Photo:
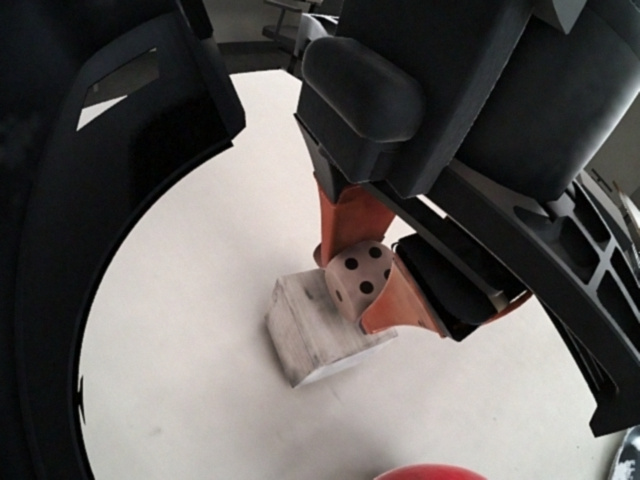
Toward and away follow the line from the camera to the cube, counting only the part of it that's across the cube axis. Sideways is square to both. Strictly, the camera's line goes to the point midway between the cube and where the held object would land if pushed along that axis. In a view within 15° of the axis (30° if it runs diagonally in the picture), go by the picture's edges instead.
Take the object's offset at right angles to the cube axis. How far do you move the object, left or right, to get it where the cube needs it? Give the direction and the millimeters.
3.6 mm left
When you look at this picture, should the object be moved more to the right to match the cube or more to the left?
left
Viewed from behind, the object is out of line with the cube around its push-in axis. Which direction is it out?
Counterclockwise
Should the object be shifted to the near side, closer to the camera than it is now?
Yes
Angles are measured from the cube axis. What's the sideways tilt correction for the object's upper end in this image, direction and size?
Right, 6.6°
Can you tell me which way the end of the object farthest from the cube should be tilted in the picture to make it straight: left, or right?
Right
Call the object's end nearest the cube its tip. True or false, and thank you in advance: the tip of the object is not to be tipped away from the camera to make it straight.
True
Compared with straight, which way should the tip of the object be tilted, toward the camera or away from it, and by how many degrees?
Toward the camera, 14.4°
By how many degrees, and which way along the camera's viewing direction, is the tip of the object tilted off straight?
14.4° away from the camera
